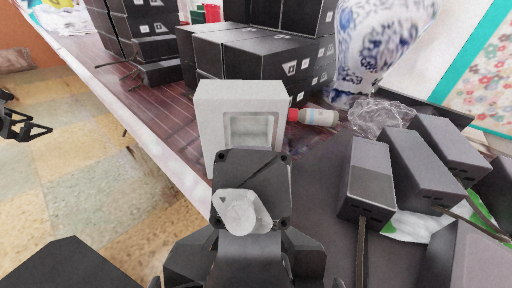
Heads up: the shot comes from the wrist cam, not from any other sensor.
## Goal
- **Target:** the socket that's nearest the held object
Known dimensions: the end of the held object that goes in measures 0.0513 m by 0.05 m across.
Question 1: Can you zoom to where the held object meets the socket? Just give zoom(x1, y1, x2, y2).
zoom(180, 90, 300, 210)
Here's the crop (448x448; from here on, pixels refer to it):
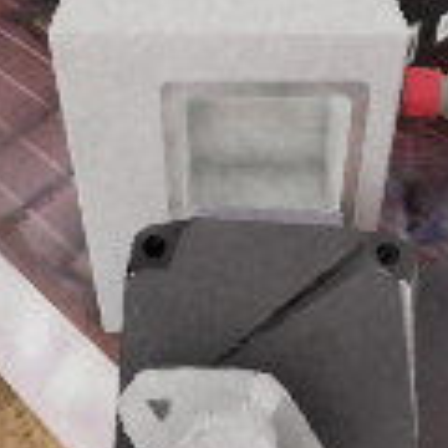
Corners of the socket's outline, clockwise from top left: (177, 96), (353, 95), (337, 222), (185, 225)
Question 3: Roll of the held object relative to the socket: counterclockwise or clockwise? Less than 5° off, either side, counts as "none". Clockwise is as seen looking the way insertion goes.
none
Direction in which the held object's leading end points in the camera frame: [0.00, -0.71, 0.71]
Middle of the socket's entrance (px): (264, 164)
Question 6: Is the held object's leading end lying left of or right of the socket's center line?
Left
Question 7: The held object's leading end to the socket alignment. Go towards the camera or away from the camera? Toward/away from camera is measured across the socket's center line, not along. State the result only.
Towards
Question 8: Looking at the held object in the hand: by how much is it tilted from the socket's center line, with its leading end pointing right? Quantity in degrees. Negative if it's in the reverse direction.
4
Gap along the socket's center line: 9 mm
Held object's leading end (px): (264, 251)
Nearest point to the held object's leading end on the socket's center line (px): (265, 180)
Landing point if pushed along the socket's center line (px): (263, 235)
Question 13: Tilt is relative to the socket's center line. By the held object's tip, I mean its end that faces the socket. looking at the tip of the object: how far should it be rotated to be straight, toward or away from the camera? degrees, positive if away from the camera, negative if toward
+5°
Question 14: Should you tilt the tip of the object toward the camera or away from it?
away
